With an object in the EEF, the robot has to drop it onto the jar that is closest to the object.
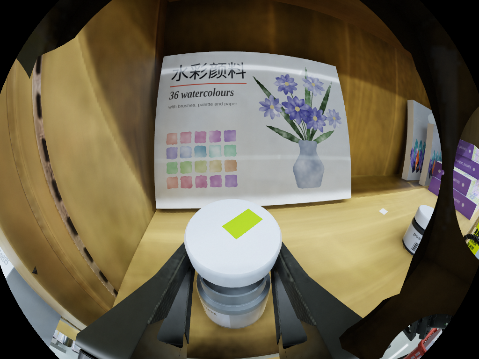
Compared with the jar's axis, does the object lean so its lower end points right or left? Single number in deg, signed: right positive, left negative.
-1.0
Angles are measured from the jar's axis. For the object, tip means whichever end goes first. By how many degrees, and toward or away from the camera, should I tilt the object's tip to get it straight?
12.4 degrees, toward the camera.
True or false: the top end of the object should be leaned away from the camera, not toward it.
True
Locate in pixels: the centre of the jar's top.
(233, 266)
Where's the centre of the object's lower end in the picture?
(232, 246)
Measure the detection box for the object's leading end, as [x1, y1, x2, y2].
[188, 214, 276, 288]
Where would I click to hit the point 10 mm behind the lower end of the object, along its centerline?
(233, 235)
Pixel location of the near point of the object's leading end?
(234, 288)
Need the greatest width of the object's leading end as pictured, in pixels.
88
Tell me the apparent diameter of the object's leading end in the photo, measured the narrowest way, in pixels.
74
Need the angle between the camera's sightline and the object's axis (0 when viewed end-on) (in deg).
31.9
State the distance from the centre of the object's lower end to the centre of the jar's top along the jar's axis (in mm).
17.0
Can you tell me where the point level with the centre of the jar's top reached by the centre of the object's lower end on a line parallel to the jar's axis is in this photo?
(233, 266)
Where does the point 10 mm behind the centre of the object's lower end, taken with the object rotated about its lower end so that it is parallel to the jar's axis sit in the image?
(232, 232)
